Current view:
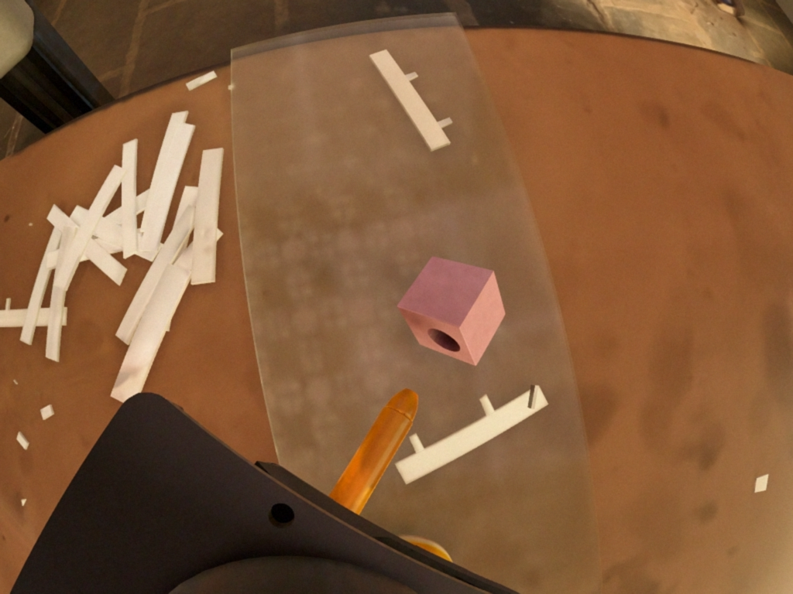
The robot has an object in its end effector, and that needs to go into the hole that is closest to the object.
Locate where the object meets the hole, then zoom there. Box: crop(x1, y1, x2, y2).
crop(270, 230, 520, 480)
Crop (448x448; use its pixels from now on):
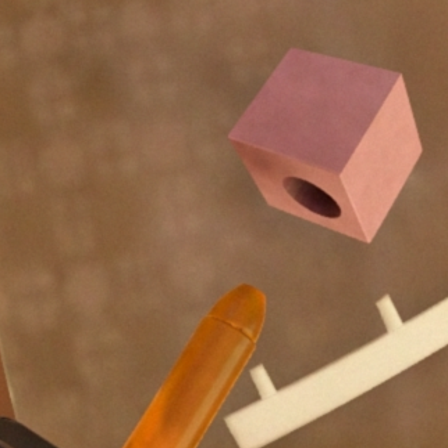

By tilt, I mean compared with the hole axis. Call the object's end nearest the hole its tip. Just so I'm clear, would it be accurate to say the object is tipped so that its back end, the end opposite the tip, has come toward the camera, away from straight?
Yes

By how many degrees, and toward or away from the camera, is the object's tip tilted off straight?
4 degrees, away from the camera.

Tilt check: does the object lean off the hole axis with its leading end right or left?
left

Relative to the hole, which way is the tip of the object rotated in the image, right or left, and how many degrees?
Left, 3 degrees
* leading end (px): (253,290)
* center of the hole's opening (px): (311,197)
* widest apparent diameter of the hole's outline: 68 px
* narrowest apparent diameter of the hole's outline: 24 px
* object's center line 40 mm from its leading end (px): (164,440)
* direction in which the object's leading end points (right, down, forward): [0.49, -0.75, 0.45]
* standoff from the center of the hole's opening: 27 mm
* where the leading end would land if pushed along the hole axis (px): (312,198)
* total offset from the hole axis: 0 mm
